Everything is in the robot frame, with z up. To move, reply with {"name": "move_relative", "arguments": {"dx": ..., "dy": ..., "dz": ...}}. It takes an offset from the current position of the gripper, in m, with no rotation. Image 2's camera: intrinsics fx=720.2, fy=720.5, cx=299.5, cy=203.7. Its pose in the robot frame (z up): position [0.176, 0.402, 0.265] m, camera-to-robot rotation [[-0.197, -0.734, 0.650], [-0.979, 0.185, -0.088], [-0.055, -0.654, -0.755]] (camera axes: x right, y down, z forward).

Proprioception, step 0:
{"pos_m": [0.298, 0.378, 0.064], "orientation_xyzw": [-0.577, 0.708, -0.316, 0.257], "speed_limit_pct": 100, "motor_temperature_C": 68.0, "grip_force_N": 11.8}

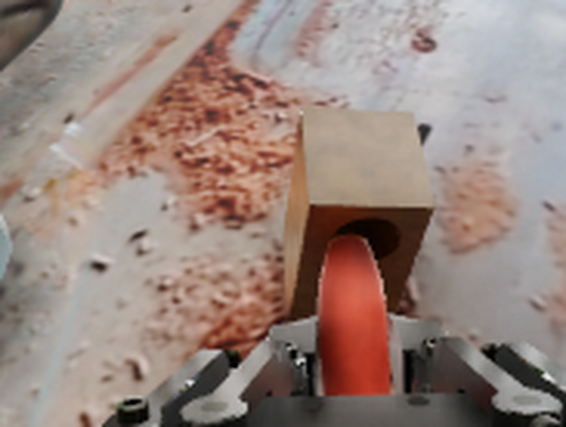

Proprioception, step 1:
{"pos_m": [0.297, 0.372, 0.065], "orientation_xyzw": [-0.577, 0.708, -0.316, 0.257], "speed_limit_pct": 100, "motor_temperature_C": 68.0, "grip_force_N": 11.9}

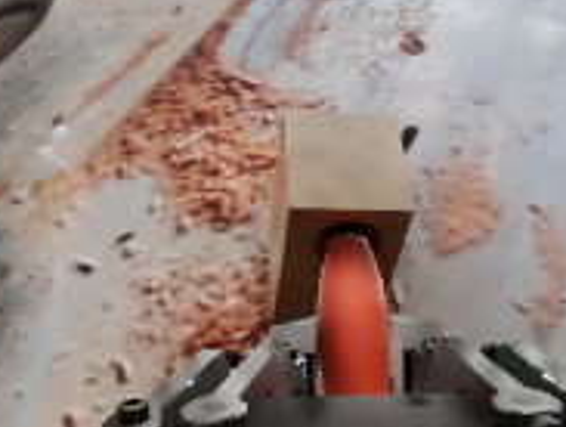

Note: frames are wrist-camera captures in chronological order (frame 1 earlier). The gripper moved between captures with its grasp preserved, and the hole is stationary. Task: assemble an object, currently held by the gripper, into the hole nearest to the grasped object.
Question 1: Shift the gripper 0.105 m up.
{"name": "move_relative", "arguments": {"dx": 0.000, "dy": 0.000, "dz": 0.105}}

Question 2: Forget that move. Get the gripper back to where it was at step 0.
{"name": "move_relative", "arguments": {"dx": 0.001, "dy": 0.006, "dz": -0.001}}
